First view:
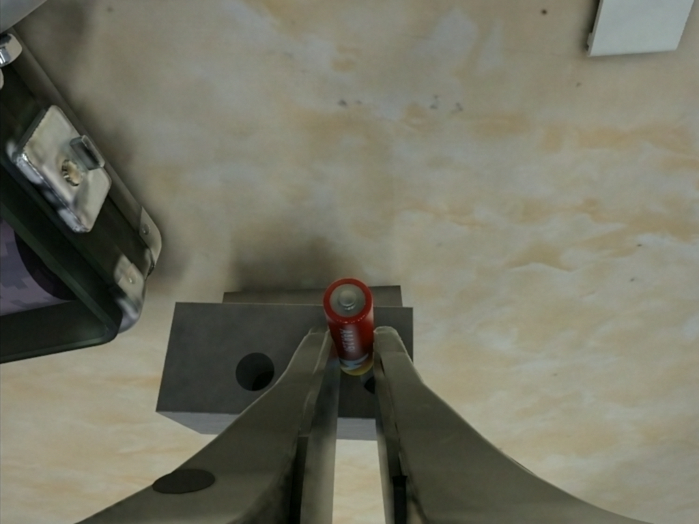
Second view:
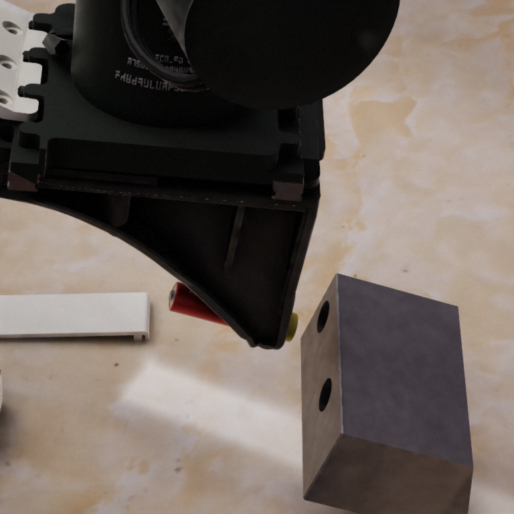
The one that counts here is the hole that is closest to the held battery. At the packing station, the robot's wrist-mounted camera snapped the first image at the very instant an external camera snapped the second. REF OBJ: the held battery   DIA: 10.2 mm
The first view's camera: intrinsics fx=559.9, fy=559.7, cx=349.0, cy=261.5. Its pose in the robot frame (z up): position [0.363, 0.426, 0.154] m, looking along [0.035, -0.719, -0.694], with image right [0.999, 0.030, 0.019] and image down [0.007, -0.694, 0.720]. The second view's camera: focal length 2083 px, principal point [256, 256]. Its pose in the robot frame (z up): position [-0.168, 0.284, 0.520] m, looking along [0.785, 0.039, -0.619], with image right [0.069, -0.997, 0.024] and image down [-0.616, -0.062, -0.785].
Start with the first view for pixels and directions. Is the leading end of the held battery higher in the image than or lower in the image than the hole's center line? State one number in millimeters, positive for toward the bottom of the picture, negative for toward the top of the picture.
-2.7
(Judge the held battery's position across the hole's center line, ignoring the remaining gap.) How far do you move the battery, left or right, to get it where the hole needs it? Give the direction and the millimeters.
6.6 mm right
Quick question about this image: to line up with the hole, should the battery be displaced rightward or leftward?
It should be displaced rightward.
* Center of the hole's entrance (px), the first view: [380, 375]
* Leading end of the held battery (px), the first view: [355, 357]
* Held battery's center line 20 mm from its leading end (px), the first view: [352, 335]
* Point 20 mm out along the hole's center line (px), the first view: [379, 356]
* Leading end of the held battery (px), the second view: [294, 328]
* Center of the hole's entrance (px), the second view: [323, 316]
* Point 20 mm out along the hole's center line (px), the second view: [268, 301]
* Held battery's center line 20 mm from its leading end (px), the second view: [238, 313]
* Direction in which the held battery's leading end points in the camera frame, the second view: [0.94, 0.26, 0.23]
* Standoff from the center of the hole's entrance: 9.7 mm
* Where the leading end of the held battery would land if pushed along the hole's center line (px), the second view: [320, 335]
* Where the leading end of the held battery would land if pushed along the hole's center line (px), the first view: [357, 366]
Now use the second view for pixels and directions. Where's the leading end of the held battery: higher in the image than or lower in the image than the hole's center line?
Lower
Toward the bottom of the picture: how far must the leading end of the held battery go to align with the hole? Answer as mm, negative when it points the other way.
-6.3
